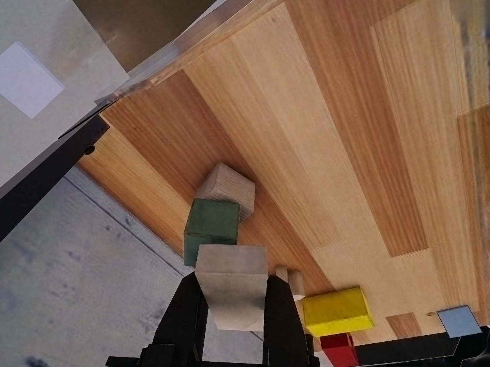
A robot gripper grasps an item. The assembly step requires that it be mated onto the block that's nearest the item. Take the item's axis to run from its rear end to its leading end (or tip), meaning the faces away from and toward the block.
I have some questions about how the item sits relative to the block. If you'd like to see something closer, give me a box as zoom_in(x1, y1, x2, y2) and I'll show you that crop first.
zoom_in(150, 177, 340, 367)
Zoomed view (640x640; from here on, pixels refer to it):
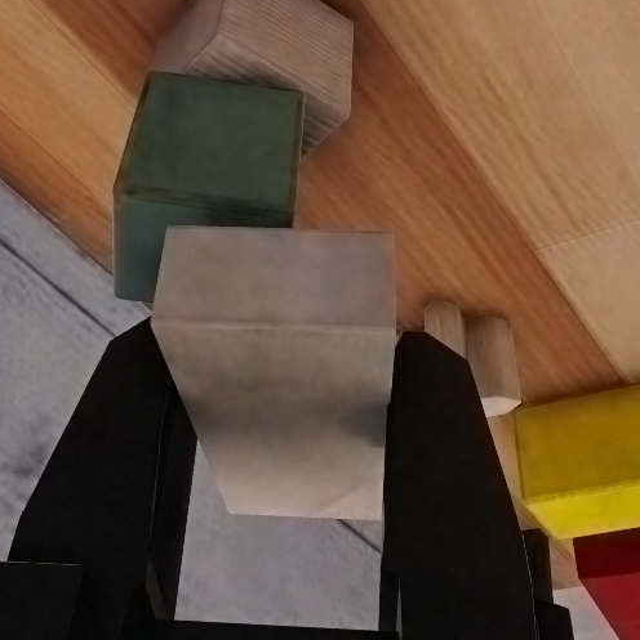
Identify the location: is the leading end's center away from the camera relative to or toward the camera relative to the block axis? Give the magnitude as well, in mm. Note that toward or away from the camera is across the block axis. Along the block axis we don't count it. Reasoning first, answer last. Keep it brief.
Leading end at [297, 358], block at [198, 260]
Gap along the axis ≈ 8.5 mm
Pushed straight on, it lands at [300, 313]
Its miss has a component of 40.5 px away from the camera
Scale that way ≈ 3.49 px/mm
Offset = 40.5 / 3.49 = 11.6 mm
Answer: 11.6 mm away
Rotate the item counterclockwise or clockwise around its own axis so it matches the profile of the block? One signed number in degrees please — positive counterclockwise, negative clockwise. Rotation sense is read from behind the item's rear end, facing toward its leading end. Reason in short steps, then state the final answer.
Across its leading end, its midline runs from [209, 355] to [386, 361]
Matched to the block, that would run from [208, 349] to [384, 366]
So it's rolled about 9° counterclockwise
Answer: -9
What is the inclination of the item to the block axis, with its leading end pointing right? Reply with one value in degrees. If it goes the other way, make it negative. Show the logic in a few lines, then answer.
Leading end at [297, 358]
10 mm back along its center line: [293, 420]
If it were straight, that would be at [292, 416]
The difference has a component of 1.6 px right
At about 6.3 px/mm, that's 1.6 / 6.3 = 0.3 mm
Its rear end leans asin(0.3 / 10) = 2° that way, so its leading end points left
Answer: -2
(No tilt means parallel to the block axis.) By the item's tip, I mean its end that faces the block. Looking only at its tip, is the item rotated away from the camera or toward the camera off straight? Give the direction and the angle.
Toward the camera, 10°
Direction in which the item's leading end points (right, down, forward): [0.05, -0.75, 0.66]
